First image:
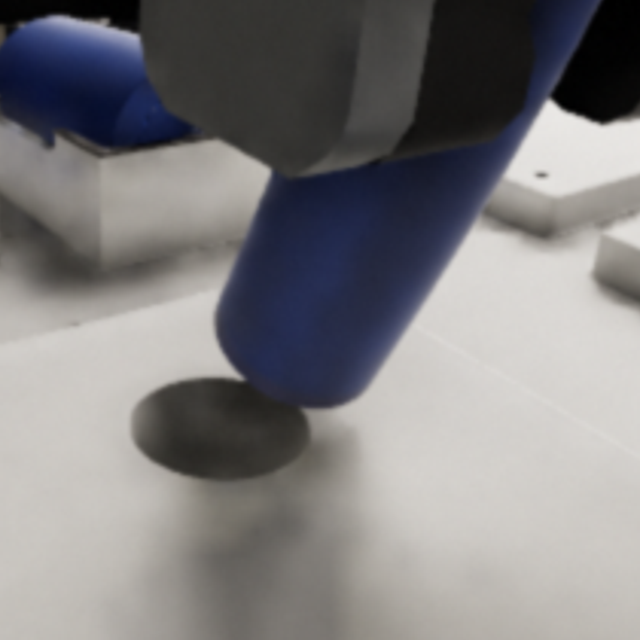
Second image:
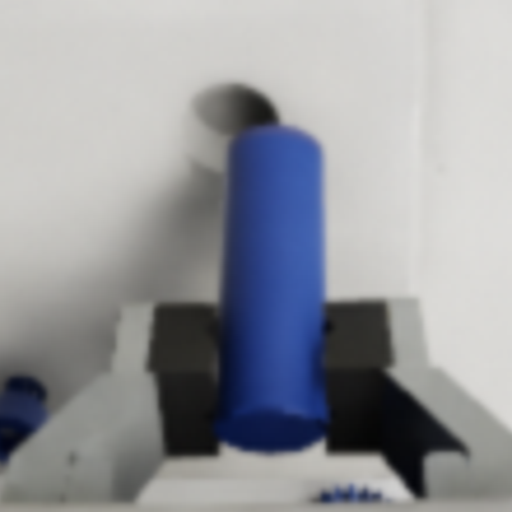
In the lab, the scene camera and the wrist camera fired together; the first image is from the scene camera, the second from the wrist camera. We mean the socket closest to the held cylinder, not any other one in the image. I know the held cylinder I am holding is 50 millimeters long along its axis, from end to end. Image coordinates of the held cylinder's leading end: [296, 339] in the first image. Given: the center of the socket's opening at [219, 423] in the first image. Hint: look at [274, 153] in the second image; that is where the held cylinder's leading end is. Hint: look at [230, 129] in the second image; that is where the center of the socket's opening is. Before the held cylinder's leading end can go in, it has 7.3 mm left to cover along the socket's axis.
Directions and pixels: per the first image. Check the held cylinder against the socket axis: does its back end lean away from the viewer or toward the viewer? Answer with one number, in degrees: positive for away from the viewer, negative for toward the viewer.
-20
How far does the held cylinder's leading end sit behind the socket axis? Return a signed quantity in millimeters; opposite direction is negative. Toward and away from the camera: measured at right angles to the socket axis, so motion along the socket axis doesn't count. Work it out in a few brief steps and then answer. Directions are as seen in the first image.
The first image: leading end at [296, 339], socket at [219, 423]
The second image: leading end at [274, 153], socket at [230, 129]
Let g be the gap along the axis, d the offset away from the first image's camera, and s the offset to the right in the first image
s ≈ 6.5 mm
In the first image it looks 8.1 mm out along the axis: 0.83 g + 0.56 d - 0.03 s = 8.1
In the second image it looks 3.0 mm out along the axis: 0.45 g - 0.77 d + 0.45 s = 3.0
Solving: g = 7.2 mm, d = 4.1 mm
Answer: 4.1
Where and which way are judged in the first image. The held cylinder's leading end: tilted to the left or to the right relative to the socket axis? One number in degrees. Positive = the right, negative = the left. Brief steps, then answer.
Leading end at [296, 339]
20 mm back along its center line: [380, 178]
If it were straight, that would be at [312, 129]
The difference has a component of 65.0 px to the right
At about 12.17 px/mm, that's 65.0 / 12.17 = 5.3 mm
Its back end leans asin(5.3 / 20) = 15° that way, so its leading end points to the left
Answer: -15
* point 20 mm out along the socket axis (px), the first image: [230, 222]
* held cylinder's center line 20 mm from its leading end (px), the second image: [273, 256]
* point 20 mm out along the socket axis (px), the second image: [223, 187]
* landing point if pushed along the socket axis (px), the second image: [275, 133]
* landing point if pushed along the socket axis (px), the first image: [289, 405]
